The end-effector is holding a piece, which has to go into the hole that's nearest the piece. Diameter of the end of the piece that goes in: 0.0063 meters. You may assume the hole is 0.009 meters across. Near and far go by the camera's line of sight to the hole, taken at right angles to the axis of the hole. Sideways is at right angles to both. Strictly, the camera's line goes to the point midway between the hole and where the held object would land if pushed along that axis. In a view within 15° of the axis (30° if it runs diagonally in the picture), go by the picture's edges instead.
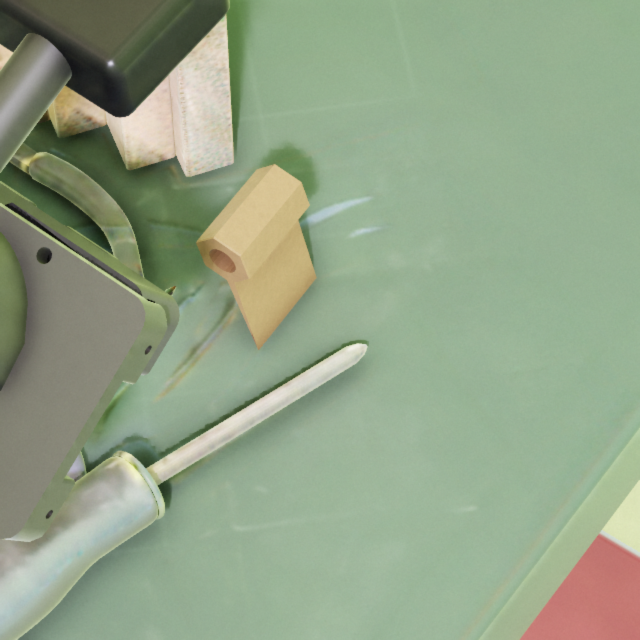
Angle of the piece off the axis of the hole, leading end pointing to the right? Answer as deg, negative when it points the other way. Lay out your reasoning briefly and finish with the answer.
Leading end at [175, 286]
10 mm back along its center line: [151, 308]
If it were straight, that would be at [154, 311]
The difference has a component of 4.1 px to the left
At about 3.62 px/mm, that's 4.1 / 3.62 = 1.1 mm
Its back end leans asin(1.1 / 10) = 6° that way, so its leading end points to the right
=> 6
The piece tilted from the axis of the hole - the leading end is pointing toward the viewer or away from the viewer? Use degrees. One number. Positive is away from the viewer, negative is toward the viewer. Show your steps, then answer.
Leading end at [175, 286]
10 mm back along its center line: [151, 308]
If it were straight, that would be at [154, 311]
The difference has a component of 0.3 px toward the viewer
At about 1.6 px/mm, that's 0.3 / 1.6 = 0.2 mm
Its back end leans asin(0.2 / 10) = 1° that way, so its leading end points away from the viewer
=> 1
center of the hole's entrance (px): [222, 260]
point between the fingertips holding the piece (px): [99, 362]
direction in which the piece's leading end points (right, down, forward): [0.62, -0.61, 0.49]
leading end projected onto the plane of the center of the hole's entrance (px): [207, 247]
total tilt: 7°
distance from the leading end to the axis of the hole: 5.5 mm
